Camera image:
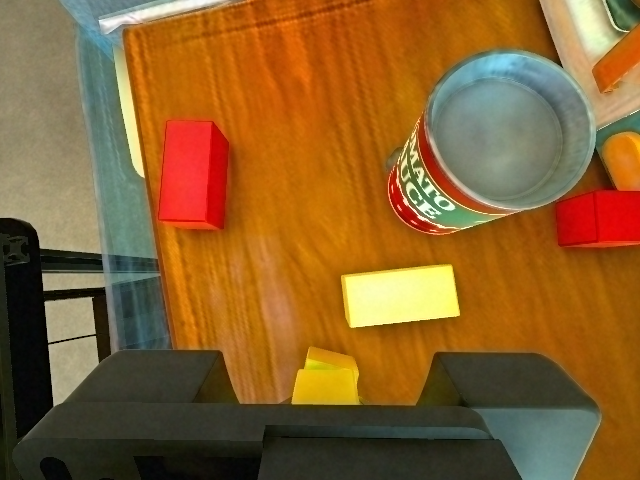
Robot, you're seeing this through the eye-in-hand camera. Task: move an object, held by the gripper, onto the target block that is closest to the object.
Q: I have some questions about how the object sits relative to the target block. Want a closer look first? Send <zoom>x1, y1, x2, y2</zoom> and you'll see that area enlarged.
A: <zoom>270, 310, 410, 450</zoom>
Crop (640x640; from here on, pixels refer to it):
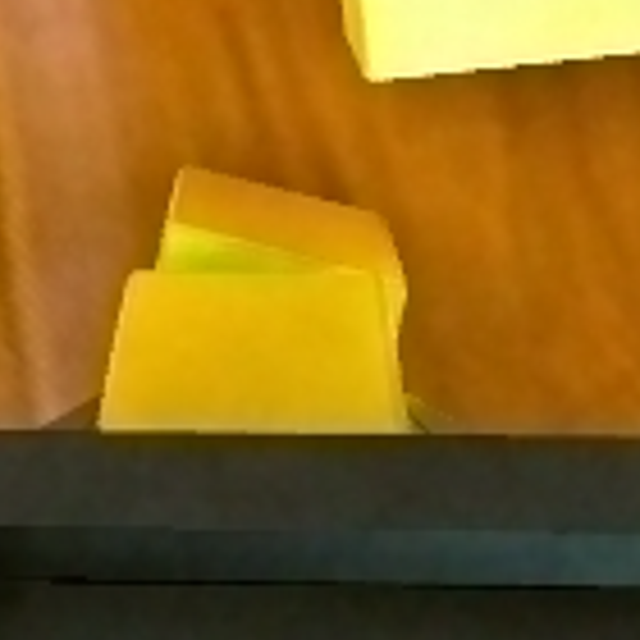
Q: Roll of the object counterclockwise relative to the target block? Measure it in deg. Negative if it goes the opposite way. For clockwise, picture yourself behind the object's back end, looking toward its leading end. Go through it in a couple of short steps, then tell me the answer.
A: Across its leading end, its midline runs from (129,394) to (386,395)
Matched to the target block, that would run from (132,366) to (382,423)
So it's rolled about 14° counterclockwise
Answer: 14
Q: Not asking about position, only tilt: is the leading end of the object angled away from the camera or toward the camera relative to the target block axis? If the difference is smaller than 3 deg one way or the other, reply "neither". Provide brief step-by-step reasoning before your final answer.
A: Leading end at (257,394)
10 mm back along its center line: (257,454)
If it were straight, that would be at (257,433)
The difference has a component of 22.1 px away from the camera
At about 10.03 px/mm, that's 22.1 / 10.03 = 2.2 mm
Its back end leans asin(2.2 / 10) = 13° that way, so its leading end points toward the camera
Answer: toward
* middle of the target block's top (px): (259,378)
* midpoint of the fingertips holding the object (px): (247,429)
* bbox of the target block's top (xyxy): [106, 219, 411, 542]
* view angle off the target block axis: 21 deg
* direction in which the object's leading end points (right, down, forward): [0.02, -0.11, 0.99]
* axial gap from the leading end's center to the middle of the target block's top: 5.1 mm
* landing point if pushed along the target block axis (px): (257,376)
